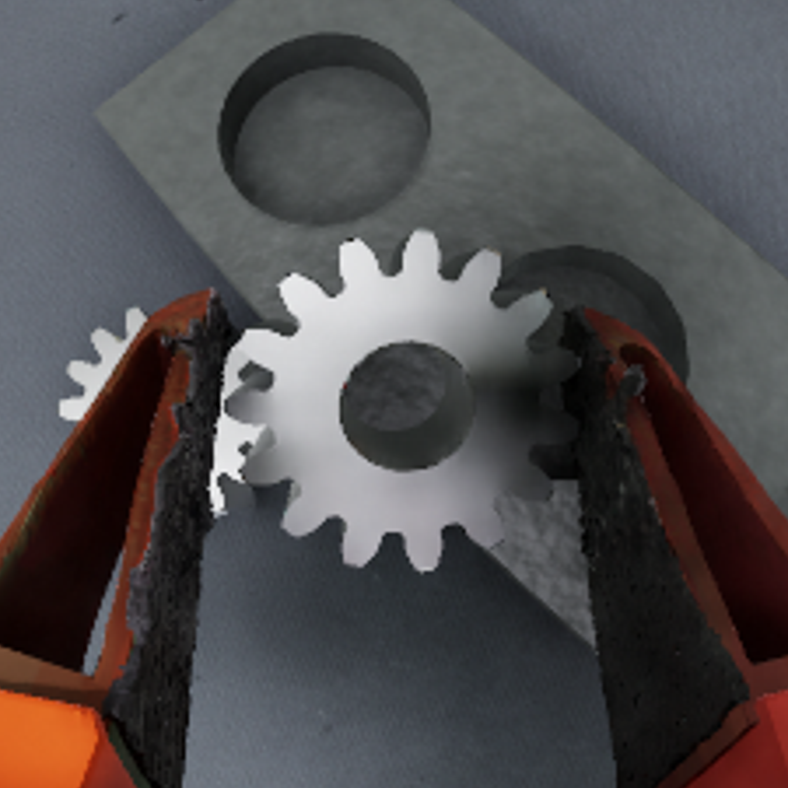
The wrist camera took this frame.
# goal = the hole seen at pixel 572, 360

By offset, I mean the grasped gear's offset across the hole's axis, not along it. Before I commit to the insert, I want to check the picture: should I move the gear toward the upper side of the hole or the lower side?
Move it toward the upper side in the picture.
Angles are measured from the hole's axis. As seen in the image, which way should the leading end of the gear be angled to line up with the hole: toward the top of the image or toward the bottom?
bottom
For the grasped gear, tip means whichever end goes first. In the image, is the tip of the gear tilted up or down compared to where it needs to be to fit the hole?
up
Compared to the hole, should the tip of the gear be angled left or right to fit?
Right.
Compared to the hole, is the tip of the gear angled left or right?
Left.
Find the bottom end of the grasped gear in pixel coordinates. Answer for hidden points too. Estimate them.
(393, 381)
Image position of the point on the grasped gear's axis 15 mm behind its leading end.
(401, 395)
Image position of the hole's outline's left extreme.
(449, 371)
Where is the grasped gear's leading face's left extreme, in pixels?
(249, 384)
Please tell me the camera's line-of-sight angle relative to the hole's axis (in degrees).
13
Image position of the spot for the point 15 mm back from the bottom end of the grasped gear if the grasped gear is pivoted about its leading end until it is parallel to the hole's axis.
(388, 367)
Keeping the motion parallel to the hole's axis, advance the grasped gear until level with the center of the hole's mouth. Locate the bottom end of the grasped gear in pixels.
(401, 399)
